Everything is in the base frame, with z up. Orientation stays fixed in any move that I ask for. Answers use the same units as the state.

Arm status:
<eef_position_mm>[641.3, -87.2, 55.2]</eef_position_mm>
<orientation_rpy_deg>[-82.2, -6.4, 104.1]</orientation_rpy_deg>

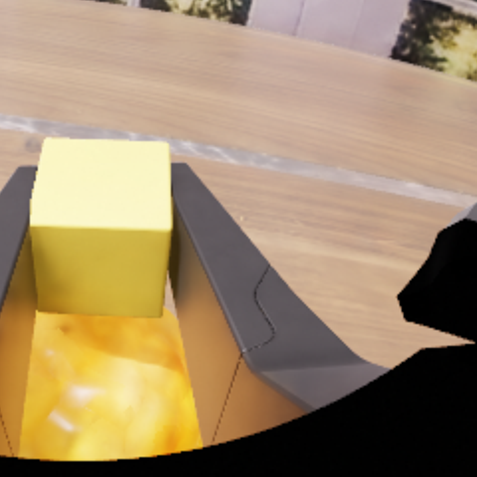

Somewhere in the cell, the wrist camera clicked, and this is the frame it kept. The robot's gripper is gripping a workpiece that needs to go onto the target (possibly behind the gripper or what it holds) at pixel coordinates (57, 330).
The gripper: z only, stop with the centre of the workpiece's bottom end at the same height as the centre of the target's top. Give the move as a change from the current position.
[0.0, 0.0, -10.6]

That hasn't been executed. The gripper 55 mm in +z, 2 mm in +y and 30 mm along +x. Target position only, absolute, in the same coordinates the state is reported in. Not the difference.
[671.3, -85.2, 110.2]
